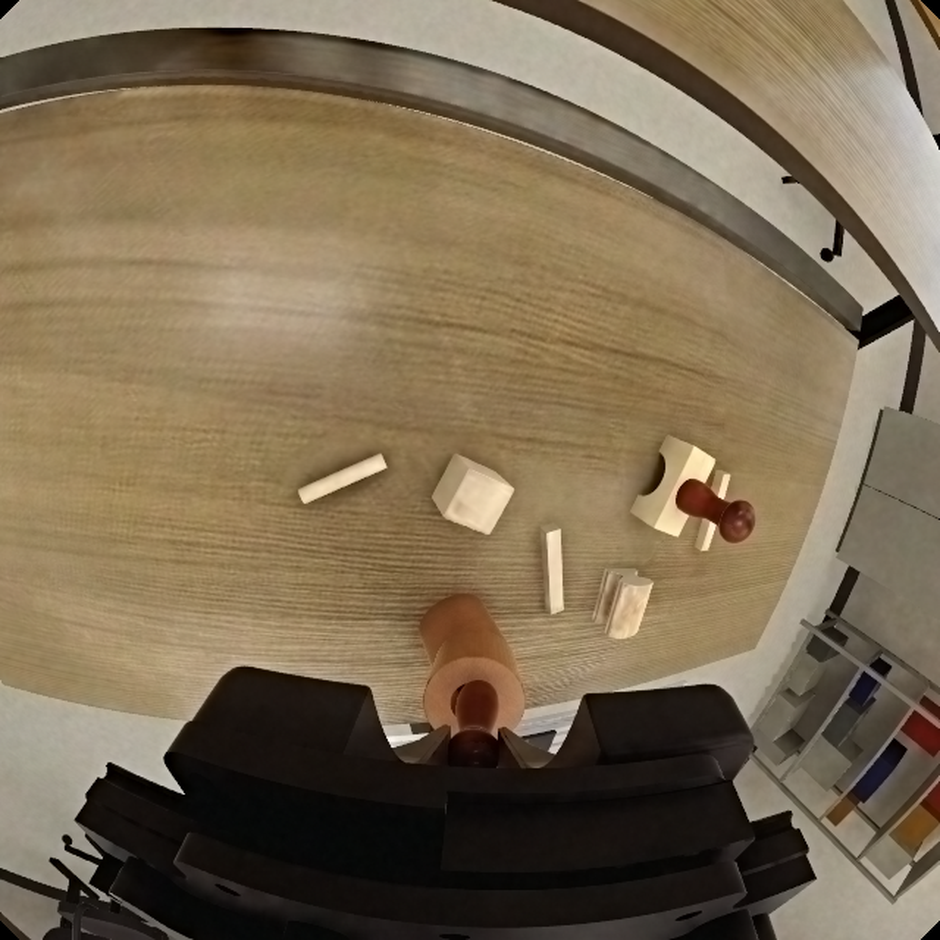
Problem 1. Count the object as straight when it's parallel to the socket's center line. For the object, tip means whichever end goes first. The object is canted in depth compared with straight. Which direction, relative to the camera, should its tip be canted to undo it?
Toward the camera

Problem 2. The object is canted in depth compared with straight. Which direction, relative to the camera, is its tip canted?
Away from the camera

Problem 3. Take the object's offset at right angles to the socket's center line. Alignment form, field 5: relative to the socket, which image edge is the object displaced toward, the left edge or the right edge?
Right edge

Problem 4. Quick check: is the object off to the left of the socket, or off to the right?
It's off to the right.

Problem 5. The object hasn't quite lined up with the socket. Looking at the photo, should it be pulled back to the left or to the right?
It should be pulled back to the left.

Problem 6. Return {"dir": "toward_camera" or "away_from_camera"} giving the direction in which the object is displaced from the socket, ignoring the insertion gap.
{"dir": "toward_camera"}
